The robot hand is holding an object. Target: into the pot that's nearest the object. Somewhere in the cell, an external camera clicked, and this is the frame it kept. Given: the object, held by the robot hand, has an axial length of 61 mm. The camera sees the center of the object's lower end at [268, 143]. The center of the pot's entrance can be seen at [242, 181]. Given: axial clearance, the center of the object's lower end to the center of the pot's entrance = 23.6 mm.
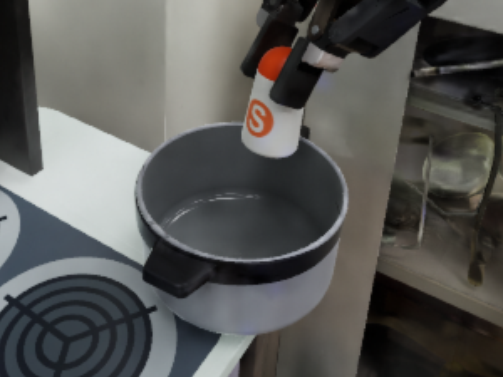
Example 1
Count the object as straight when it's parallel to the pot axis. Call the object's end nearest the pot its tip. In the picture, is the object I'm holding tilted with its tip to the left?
Yes
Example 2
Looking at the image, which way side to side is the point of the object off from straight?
Left
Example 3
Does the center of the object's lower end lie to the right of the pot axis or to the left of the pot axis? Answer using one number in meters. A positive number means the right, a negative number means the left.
0.0142
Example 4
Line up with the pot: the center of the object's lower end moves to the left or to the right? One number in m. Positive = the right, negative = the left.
-0.0142
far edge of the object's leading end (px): [268, 129]
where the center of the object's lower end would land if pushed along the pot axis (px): [266, 176]
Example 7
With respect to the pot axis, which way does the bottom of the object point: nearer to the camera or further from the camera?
nearer
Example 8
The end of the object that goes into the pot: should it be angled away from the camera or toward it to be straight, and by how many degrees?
Away from the camera, 4.5°
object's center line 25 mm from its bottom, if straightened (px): [271, 107]
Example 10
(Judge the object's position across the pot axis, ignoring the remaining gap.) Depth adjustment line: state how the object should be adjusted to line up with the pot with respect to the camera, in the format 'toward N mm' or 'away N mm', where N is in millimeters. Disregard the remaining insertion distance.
toward 6.1 mm
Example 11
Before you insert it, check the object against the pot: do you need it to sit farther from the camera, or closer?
Closer
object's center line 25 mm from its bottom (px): [276, 106]
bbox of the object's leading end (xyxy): [241, 129, 295, 159]
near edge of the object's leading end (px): [268, 159]
